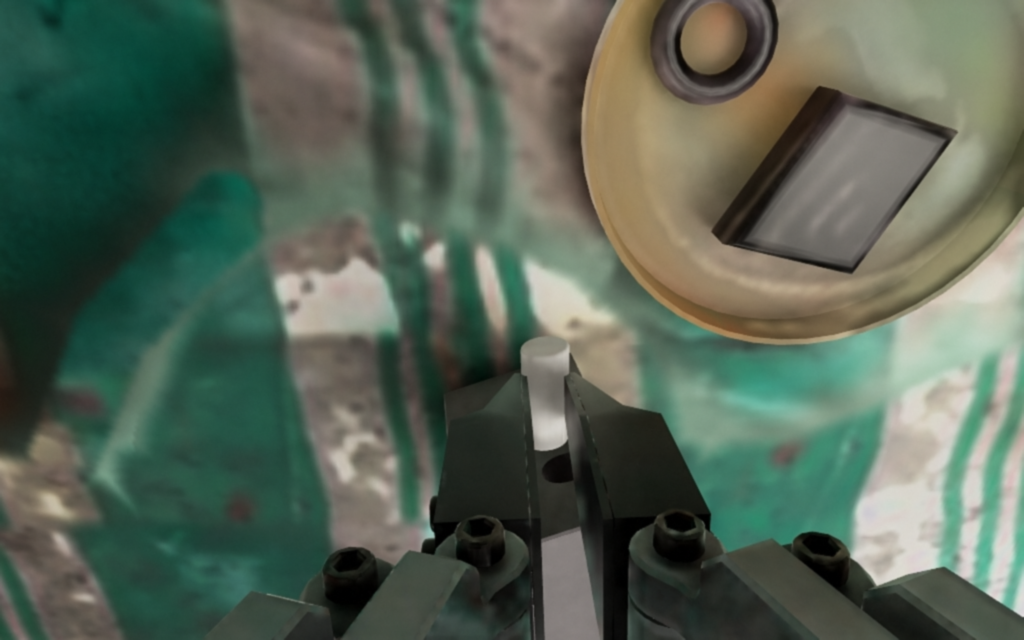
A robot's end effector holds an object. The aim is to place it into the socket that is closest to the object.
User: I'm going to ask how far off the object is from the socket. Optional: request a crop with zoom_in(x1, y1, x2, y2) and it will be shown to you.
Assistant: zoom_in(440, 330, 660, 550)
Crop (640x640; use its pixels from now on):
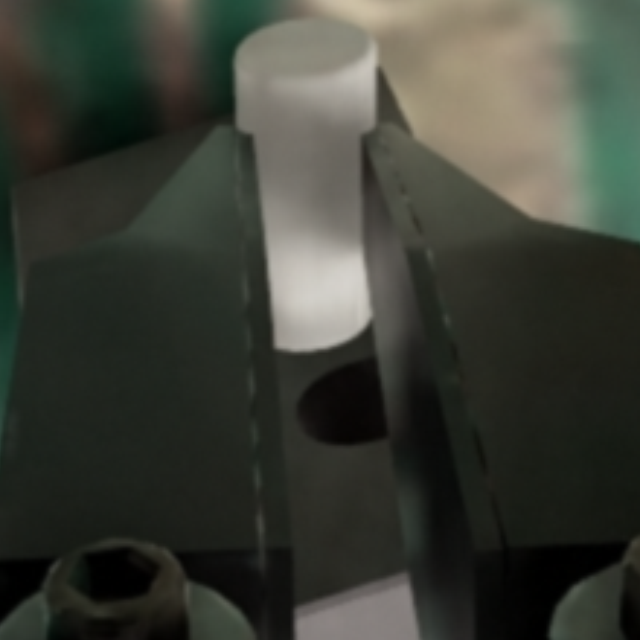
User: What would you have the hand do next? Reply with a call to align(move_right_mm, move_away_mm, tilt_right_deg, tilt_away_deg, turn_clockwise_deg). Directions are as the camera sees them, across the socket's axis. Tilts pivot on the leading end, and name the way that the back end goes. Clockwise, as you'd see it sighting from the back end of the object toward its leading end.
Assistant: align(2.5, 2.3, -11, 2, 0)
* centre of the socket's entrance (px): [370, 397]
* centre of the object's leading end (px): [308, 317]
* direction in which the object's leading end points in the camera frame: [0.08, 0.89, 0.44]
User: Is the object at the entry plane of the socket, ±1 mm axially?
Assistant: no
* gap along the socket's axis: 10 mm
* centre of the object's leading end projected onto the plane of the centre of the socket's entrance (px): [343, 426]
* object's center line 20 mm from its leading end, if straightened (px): [231, 82]
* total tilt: 11 degrees
